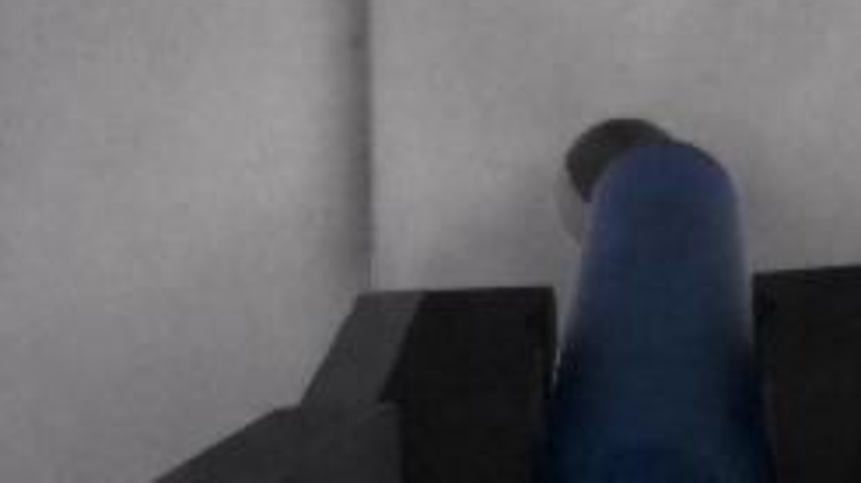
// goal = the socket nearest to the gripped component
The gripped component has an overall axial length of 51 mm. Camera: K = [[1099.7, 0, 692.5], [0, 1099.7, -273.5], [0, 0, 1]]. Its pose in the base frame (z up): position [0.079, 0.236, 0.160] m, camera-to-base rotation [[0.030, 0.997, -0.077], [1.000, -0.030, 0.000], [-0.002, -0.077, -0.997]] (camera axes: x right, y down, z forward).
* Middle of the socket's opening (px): [624, 189]
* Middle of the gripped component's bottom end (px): [665, 212]
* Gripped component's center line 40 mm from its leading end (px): [655, 458]
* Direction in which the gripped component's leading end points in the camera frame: [-0.01, 0.01, 1.00]
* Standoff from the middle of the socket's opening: 18.8 mm
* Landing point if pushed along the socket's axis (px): [669, 157]
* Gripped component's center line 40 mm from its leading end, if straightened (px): [649, 418]
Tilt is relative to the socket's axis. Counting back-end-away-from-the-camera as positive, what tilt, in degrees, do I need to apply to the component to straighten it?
-4 degrees
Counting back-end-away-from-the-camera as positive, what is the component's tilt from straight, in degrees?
4 degrees
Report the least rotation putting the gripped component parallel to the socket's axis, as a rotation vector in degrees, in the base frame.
[1, -4, 0]
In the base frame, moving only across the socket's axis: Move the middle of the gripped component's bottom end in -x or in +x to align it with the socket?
+x
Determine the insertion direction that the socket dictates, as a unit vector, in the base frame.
[0.00, 0.00, -1.00]
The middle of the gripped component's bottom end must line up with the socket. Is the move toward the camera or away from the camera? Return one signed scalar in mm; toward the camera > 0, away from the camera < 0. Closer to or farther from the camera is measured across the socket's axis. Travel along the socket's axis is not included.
-4.5
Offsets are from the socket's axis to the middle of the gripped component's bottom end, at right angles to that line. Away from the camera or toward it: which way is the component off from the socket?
toward
